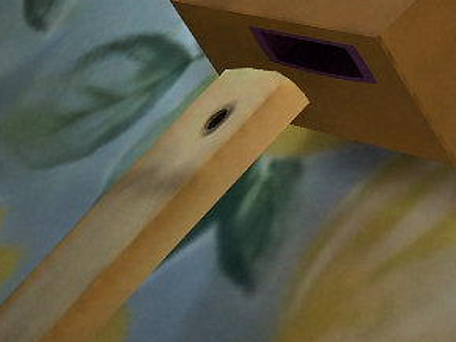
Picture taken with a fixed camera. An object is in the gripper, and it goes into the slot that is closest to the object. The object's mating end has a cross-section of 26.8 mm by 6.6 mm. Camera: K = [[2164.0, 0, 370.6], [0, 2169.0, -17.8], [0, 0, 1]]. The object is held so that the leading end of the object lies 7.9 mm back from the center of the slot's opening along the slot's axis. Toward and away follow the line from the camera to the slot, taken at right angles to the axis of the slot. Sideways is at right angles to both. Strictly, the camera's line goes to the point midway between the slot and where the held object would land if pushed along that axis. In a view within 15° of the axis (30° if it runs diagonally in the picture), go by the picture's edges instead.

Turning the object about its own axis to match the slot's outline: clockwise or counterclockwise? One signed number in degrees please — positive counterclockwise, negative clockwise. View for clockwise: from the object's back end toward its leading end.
-8
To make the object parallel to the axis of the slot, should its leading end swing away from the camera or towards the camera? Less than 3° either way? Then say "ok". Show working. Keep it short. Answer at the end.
If it were straight, the object would be seen about 70° from end-on
It's seen about 74° from end-on
Its back end leans 74 - 70 = 4° away from the camera, so its leading end points towards the camera
Answer: away
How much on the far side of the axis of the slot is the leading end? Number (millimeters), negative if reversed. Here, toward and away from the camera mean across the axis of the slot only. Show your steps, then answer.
Leading end at (273, 79), slot at (311, 55)
Gap along the axis ≈ 7.9 mm
Pushed straight in, it lands at (304, 50)
Its miss has a component of 2.0 px away from the camera
Scale that way ≈ 2.08 px/mm
Offset = 2.0 / 2.08 = 1.0 mm
Answer: 1.0
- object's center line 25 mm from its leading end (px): (177, 181)
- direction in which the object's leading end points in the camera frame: [0.65, -0.68, 0.34]
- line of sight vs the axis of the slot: 68°
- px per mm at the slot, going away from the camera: 2.1
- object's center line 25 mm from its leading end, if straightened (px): (173, 173)
